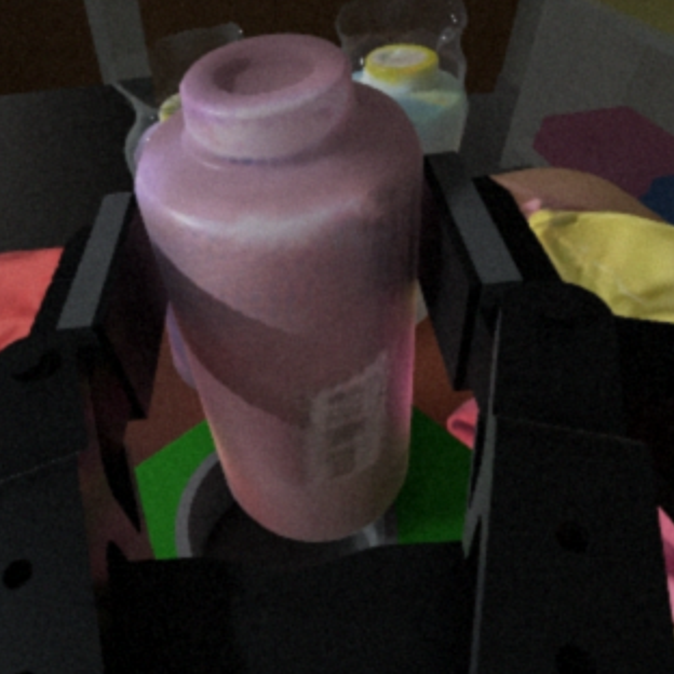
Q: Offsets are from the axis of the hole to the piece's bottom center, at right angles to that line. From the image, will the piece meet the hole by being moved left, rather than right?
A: Yes

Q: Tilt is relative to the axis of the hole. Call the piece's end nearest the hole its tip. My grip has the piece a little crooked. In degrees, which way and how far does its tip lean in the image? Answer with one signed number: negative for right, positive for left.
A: -5°

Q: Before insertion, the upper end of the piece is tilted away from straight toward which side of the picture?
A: Left

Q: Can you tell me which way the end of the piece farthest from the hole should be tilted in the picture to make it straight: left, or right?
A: Right

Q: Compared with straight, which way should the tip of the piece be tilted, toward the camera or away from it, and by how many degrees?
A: Toward the camera, 4°

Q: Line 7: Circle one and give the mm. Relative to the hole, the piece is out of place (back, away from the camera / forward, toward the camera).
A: Back, away from the camera, 18 mm

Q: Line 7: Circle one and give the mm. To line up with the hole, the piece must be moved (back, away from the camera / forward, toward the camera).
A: Forward, toward the camera, 18 mm

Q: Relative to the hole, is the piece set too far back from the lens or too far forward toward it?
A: Too far back from the lens, 18 mm.
